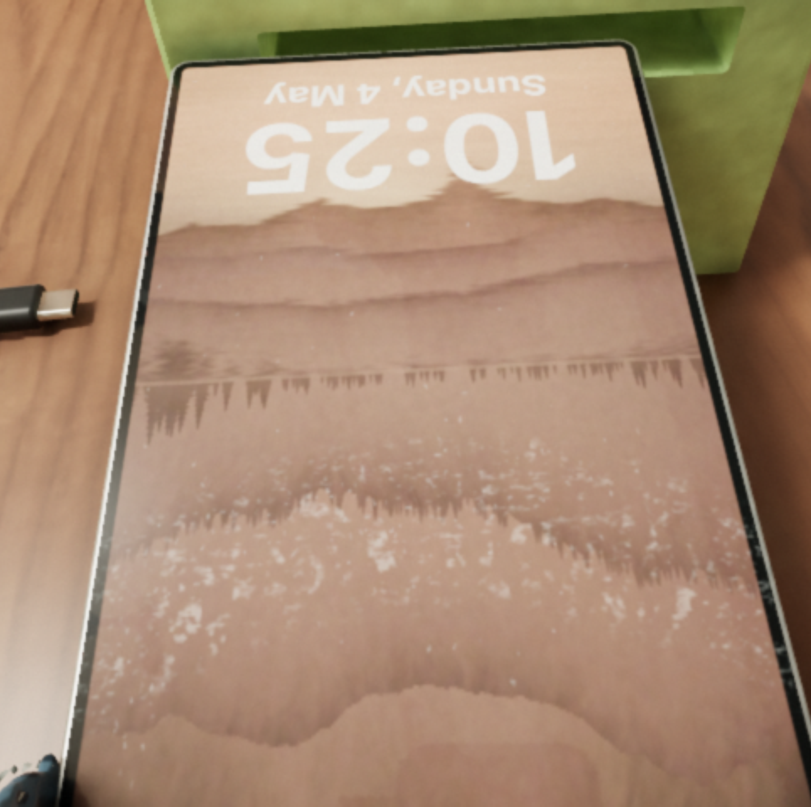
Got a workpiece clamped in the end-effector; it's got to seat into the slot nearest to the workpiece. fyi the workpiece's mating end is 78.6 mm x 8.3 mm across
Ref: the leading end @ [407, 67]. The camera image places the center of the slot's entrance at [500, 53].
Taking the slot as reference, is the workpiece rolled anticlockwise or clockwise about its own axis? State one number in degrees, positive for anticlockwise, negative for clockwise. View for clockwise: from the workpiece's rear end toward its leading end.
0
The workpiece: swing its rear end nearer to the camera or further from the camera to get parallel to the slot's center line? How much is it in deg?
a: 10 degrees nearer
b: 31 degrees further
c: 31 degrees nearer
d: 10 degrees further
a
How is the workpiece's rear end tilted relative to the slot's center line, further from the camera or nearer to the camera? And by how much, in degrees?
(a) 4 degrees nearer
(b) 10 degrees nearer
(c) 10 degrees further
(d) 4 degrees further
c
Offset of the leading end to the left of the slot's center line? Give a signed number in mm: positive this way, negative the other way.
+16.0
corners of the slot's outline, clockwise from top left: [256, 32], [746, 5], [728, 72], [269, 98]
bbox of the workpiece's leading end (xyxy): [182, 37, 632, 95]
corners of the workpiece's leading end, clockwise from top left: [182, 55], [632, 37], [623, 78], [195, 95]
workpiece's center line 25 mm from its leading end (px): [410, 173]
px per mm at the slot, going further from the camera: 5.5
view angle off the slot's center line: 28 degrees
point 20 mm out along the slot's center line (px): [512, 117]
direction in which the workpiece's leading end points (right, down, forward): [-0.03, -0.87, 0.48]
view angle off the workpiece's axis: 39 degrees
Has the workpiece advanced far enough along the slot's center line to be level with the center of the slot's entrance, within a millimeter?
yes
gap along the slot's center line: 0.8 mm
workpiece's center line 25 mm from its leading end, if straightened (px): [412, 150]
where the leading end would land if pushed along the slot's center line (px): [407, 64]
